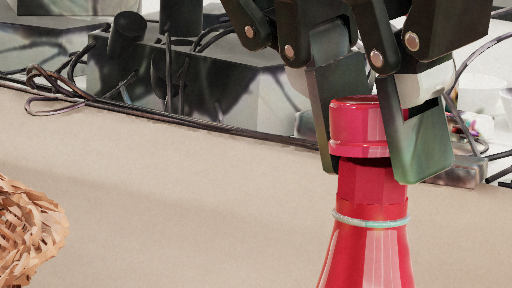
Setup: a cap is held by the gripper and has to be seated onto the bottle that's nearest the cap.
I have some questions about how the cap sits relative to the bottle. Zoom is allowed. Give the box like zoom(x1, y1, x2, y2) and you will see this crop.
zoom(290, 70, 430, 210)
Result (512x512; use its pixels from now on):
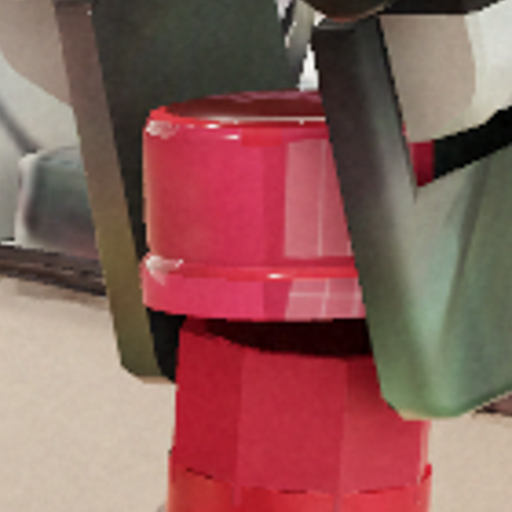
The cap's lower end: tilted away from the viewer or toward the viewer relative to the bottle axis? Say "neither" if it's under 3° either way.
toward
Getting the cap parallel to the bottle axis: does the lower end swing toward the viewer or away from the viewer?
away
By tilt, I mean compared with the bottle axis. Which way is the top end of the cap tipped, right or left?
It's tipped left.
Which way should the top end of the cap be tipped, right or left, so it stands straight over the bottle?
It should be tipped right.
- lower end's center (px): (304, 296)
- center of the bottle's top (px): (309, 328)
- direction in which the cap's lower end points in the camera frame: [0.03, 0.99, 0.13]
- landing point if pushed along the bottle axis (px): (302, 332)
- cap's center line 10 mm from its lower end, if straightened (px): (311, 188)
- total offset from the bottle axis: 1.6 mm
